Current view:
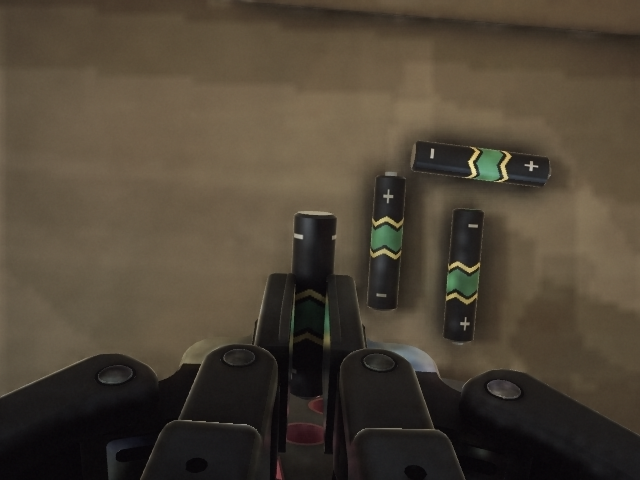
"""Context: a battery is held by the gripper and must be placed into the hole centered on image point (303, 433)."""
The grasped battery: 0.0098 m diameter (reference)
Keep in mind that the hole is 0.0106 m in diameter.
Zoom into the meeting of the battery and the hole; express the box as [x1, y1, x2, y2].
[180, 200, 460, 480]
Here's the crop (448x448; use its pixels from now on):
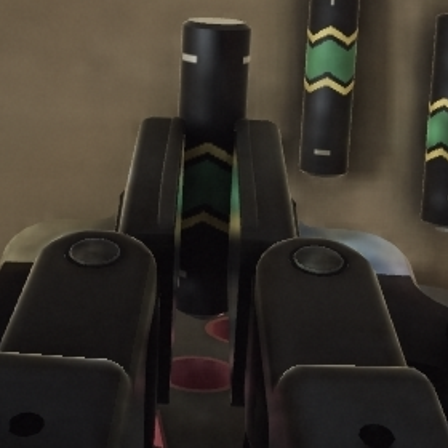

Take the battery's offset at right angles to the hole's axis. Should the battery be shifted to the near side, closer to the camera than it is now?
Yes

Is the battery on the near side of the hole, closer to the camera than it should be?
No

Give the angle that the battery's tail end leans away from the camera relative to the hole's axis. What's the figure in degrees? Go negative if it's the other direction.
-3.6

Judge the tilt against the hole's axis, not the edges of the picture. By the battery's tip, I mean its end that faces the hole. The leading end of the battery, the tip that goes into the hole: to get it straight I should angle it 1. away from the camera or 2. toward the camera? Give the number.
2
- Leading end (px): (201, 314)
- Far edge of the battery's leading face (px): (202, 303)
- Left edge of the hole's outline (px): (160, 370)
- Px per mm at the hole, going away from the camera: 2.9
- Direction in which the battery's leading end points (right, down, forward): [-0.05, 0.99, 0.15]
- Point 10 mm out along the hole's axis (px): (203, 304)
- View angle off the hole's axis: 67.3°
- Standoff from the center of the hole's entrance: 6 mm
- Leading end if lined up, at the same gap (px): (201, 332)
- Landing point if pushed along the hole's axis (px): (199, 353)
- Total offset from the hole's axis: 7 mm
